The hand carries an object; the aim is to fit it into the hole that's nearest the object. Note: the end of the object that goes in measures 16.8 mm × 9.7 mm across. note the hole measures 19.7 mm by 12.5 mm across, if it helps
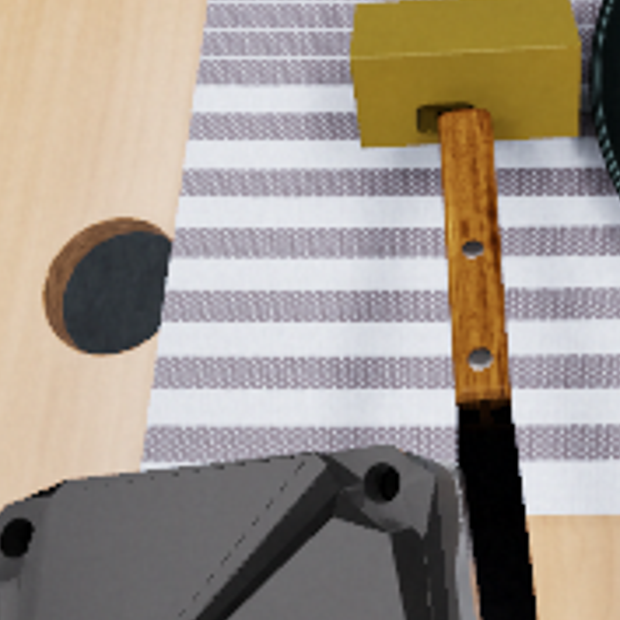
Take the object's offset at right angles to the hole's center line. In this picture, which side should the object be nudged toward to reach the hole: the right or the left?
It should be nudged toward the left.
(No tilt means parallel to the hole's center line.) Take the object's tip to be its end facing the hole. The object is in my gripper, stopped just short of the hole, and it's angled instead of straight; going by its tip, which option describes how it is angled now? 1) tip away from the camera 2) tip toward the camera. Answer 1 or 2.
2
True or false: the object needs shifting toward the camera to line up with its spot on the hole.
False
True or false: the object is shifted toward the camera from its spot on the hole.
True
